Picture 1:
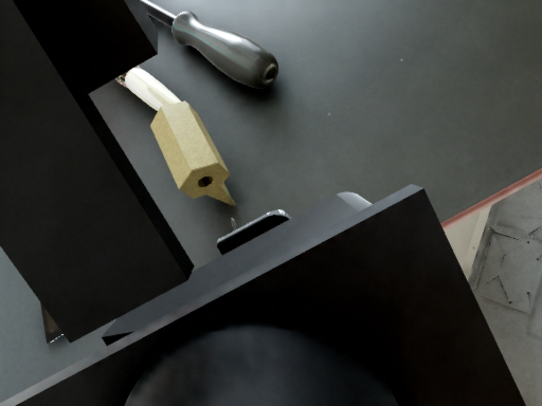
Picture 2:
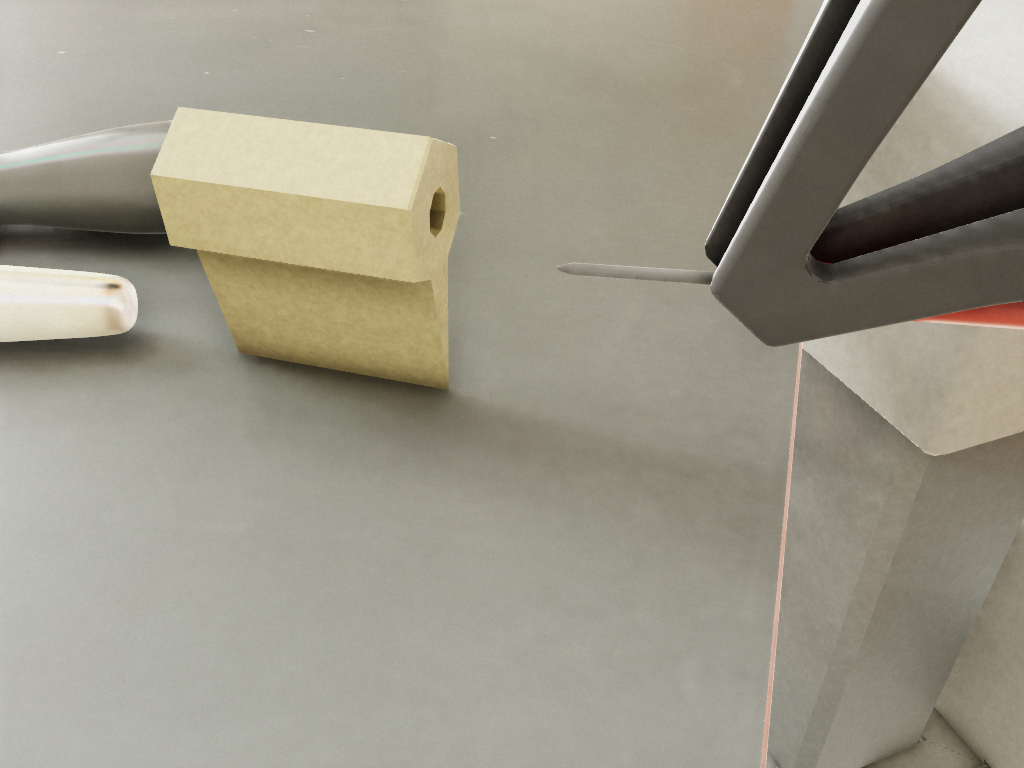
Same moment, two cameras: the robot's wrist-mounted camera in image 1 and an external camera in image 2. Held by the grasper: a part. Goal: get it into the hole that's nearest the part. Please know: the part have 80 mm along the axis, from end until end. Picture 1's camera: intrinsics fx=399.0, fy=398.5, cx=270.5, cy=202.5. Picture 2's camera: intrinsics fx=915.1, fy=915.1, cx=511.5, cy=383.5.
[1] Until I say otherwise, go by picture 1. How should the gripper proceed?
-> Swing the part's rear end 2 degrees right and 5 degrees to the far side, pivoting on its leading end. Shift the part 3.6 mm left and 7.9 mm to the near side. Then guide it straight in.

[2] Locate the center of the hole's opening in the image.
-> (205, 181)

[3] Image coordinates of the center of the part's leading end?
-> (231, 217)

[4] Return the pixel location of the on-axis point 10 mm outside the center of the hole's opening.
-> (212, 197)

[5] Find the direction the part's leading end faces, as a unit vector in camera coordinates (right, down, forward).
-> [-0.40, -0.74, 0.54]

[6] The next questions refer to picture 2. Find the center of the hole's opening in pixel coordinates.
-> (437, 212)

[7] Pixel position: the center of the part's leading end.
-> (557, 267)

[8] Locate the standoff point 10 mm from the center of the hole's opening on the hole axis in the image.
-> (495, 220)

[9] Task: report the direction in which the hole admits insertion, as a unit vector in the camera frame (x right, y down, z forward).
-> [-0.96, -0.17, 0.20]

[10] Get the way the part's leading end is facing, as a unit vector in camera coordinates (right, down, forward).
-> [-0.96, -0.10, 0.28]

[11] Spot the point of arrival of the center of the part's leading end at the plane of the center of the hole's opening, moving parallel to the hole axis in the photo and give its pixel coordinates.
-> (443, 251)

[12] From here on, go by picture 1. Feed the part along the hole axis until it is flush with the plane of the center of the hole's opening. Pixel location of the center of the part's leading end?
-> (215, 186)
